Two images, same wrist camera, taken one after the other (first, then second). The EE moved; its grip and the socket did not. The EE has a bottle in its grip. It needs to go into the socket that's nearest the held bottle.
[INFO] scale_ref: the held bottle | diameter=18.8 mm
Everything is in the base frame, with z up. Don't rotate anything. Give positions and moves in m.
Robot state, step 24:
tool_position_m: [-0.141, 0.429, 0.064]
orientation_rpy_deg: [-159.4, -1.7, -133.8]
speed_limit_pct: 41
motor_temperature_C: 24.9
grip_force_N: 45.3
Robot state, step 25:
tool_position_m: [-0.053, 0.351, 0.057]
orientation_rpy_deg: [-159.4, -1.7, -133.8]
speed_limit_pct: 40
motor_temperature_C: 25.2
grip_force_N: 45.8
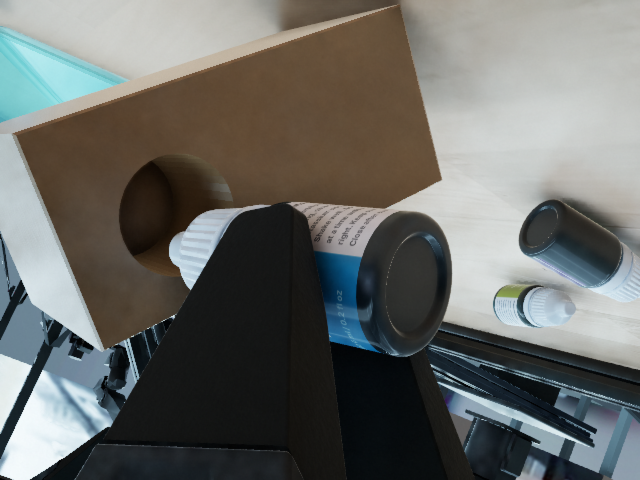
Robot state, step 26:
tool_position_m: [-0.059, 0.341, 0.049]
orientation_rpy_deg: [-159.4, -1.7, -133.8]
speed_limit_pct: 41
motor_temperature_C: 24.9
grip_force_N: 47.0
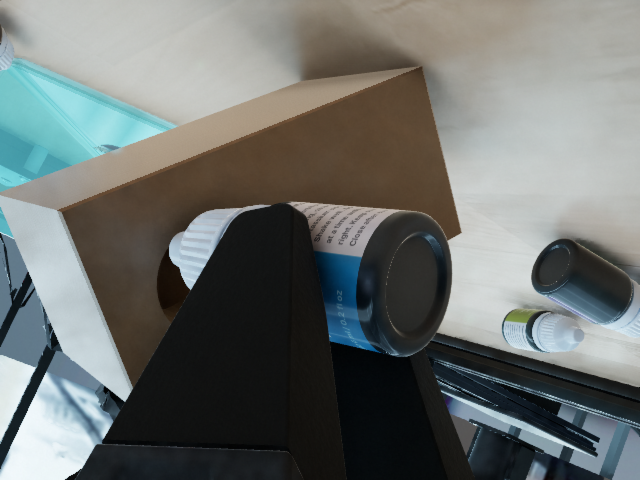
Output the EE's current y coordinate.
0.341
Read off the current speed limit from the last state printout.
41%
